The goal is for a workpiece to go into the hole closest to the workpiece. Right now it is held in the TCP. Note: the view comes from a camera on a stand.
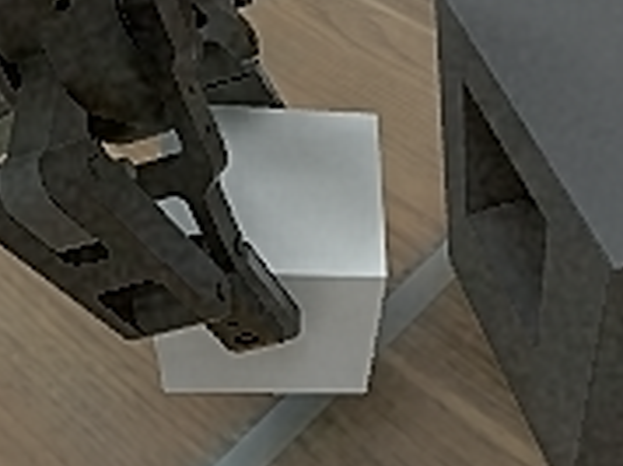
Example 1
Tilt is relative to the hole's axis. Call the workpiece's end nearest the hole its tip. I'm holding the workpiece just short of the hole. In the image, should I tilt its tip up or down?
Up

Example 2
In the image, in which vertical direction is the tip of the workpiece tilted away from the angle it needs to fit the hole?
Down

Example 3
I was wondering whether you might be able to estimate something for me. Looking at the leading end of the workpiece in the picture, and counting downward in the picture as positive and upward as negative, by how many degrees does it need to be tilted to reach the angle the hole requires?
-19°
